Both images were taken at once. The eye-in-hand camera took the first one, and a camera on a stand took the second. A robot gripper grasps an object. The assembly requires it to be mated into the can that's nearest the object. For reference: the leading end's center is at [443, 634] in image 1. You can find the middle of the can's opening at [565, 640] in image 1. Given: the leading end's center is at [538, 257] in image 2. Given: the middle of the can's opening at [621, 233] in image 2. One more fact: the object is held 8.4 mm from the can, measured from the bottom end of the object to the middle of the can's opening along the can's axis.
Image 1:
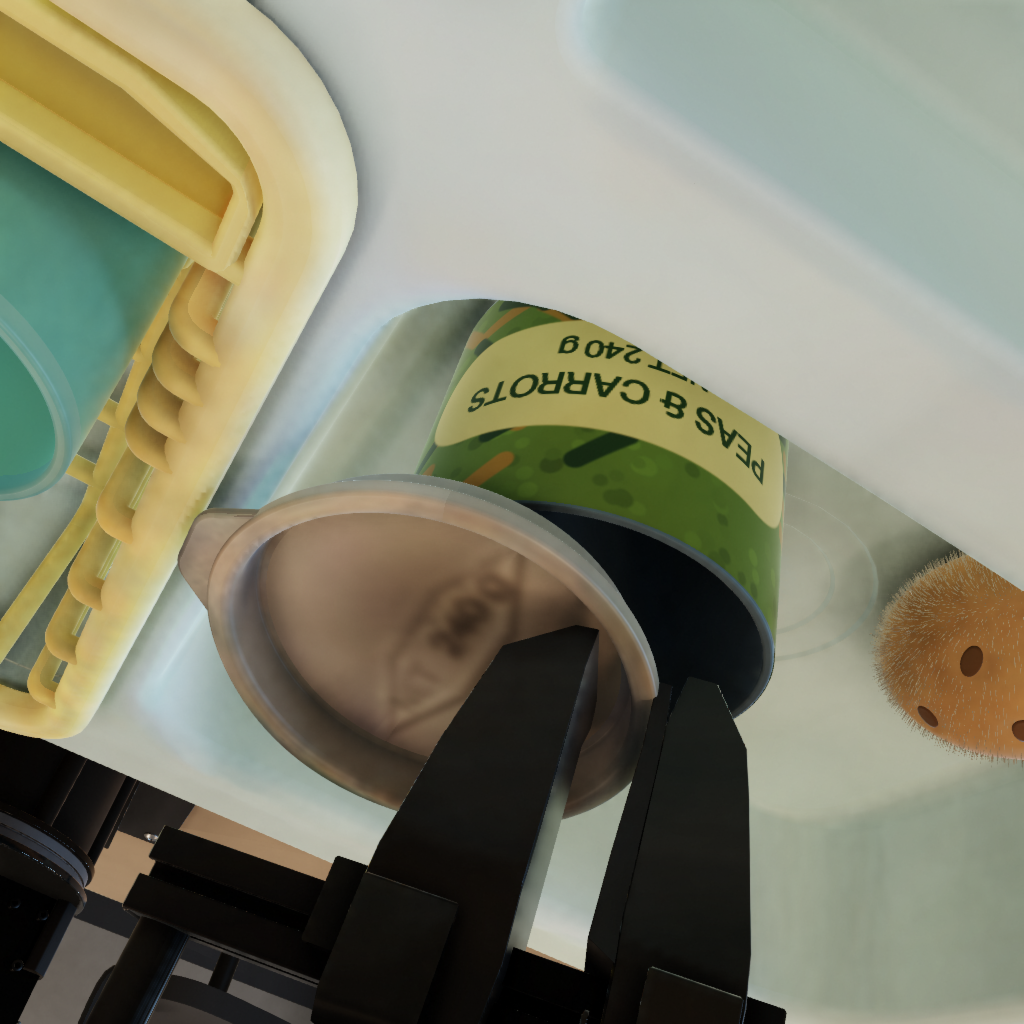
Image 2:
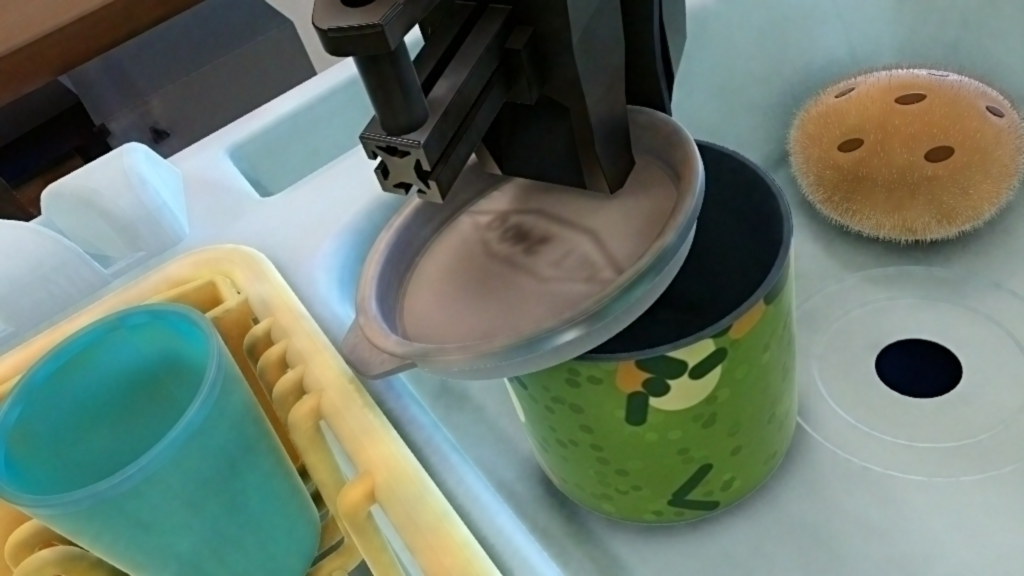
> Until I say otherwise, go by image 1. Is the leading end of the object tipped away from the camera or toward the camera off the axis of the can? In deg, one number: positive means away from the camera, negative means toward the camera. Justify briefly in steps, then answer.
If it were straight, the object would be seen about 58° from end-on
It's seen about 47° from end-on
Its tail end leans 58 - 47 = 11° toward the camera, so its leading end points away from the camera
Final answer: 11
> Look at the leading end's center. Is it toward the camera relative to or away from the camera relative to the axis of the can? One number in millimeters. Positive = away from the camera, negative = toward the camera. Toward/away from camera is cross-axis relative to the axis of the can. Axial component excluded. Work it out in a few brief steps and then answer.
Image 1: leading end at [443, 634], can at [565, 640]
Image 2: leading end at [538, 257], can at [621, 233]
Let g be the gap along the axis, d the offset away from image 1's camera, and s the offset to the right in image 1
s ≈ -18.1 mm
In image 1 it looks 3.4 mm out along the axis: 0.84 g + 0.55 d + 0.04 s = 3.4
In image 2 it looks -1.0 mm out along the axis: 0.75 g - 0.41 d + 0.52 s = -1.0
Solving: g = 8.3 mm, d = -5.2 mm
Final answer: -5.2
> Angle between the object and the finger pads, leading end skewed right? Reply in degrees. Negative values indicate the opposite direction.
-5
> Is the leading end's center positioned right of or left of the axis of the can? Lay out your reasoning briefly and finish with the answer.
Leading end at [443, 634], can at [565, 640]
Gap along the axis ≈ 8.4 mm
Pushed straight in, it lands at [457, 589]
Its miss has a component of 117.2 px left
Scale that way ≈ 6.49 px/mm
Offset = 117.2 / 6.49 = 18.1 mm
Final answer: Left
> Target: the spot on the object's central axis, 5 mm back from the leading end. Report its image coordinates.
[433, 658]
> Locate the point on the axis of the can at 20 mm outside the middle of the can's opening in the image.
[538, 755]
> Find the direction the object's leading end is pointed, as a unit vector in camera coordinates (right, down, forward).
[0.23, -0.59, 0.78]
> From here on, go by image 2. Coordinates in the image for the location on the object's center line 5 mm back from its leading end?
[527, 236]
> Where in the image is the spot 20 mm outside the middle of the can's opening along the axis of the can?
[603, 151]
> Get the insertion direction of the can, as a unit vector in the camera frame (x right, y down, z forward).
[0.24, 0.69, 0.68]
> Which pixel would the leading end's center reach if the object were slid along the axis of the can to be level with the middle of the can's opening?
[548, 289]
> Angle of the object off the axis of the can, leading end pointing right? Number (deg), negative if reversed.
10
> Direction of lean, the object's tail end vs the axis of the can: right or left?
Left
